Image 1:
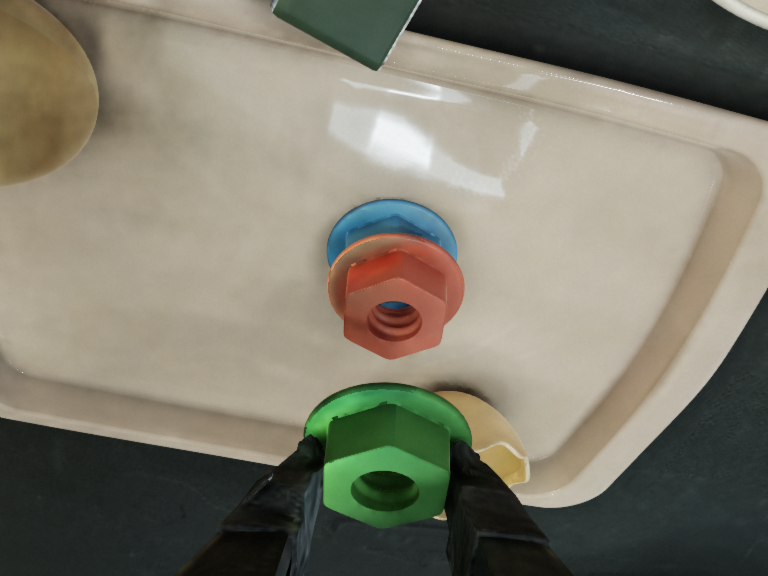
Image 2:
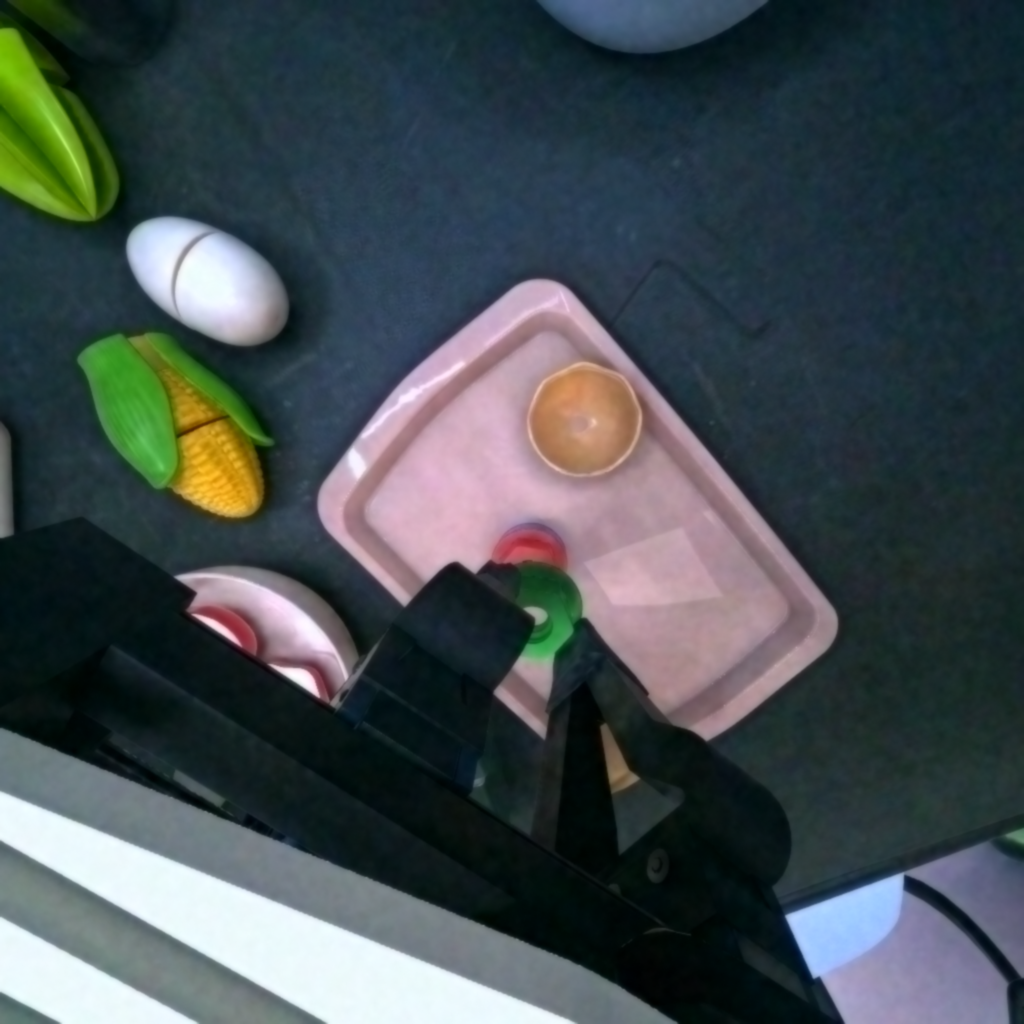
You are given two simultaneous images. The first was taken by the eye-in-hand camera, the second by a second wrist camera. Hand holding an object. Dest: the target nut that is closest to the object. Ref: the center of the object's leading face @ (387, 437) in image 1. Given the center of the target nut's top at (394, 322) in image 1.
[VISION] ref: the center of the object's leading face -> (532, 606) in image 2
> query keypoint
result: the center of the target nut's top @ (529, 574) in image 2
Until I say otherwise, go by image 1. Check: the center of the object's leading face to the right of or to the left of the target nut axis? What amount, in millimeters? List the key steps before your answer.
Leading end at (387, 437), target nut at (394, 322)
Gap along the axis ≈ 32.3 mm
Pushed straight on, it lands at (392, 328)
Its miss has a component of 1.2 px to the left
Scale that way ≈ 4.2 px/mm
Offset = 1.2 / 4.2 = 0.3 mm
So: left, 0.3 mm
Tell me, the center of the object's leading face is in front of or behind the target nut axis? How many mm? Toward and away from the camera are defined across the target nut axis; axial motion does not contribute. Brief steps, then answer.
Image 1: leading end at (387, 437), target nut at (394, 322)
Image 2: leading end at (532, 606), target nut at (529, 574)
Let g be the gap along the axis, d the offset away from image 1's camera, and s the offset to the right in image 1
s ≈ -0.3 mm
In image 1 it looks 23.6 mm out along the axis: 0.68 g + 0.73 d = 23.6
In image 2 it looks 10.8 mm out along the axis: 0.38 g - 0.76 d - 0.53 s = 10.8
Solving: g = 32.4 mm, d = 2.2 mm
So: behind, 2.2 mm
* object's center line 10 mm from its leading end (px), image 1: (385, 477)
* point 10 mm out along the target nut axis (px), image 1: (392, 352)
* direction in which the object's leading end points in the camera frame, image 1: [0.04, -0.64, 0.77]
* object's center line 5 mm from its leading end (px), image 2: (532, 613)
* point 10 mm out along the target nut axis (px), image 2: (528, 584)
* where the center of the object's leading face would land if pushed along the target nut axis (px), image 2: (532, 571)
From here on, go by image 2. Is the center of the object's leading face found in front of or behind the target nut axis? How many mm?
in front, 1.6 mm
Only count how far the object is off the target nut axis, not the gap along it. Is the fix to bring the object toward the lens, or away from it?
Away from the lens, 1.6 mm.
